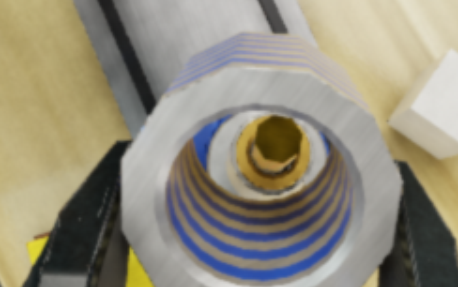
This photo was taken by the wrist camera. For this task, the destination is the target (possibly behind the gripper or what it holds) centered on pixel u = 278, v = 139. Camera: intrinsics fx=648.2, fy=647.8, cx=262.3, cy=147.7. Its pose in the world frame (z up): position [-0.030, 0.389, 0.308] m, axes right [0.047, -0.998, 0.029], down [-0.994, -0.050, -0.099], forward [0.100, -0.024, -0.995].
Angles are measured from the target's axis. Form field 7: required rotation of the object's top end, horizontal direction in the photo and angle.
Right, 2°

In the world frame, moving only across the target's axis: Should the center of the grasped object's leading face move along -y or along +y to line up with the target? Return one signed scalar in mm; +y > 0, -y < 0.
-4

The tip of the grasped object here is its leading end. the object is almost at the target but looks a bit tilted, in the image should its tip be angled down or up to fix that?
its tip should be angled down.

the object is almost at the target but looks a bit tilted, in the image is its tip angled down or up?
its tip is angled up.

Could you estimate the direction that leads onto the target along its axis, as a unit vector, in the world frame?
[0.00, 0.00, -1.00]

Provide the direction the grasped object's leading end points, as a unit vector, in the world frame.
[0.39, -0.02, -0.92]

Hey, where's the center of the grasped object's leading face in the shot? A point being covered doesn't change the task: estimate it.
(262, 133)

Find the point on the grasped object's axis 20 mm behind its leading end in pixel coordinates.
(261, 160)

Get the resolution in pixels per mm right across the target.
4.1

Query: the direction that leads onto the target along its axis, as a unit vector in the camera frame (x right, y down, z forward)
[-0.03, 0.10, 0.99]

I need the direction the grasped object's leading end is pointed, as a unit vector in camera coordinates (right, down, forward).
[0.01, -0.30, 0.96]

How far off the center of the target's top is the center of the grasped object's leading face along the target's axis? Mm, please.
Can't tell exactly when looking along the axis: roughly 5 to 22 mm. A side view would settle it.

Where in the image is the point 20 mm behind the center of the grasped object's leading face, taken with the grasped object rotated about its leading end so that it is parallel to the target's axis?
(265, 121)

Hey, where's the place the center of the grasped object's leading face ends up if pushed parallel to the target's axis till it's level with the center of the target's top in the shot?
(261, 138)

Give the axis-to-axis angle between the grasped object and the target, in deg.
23
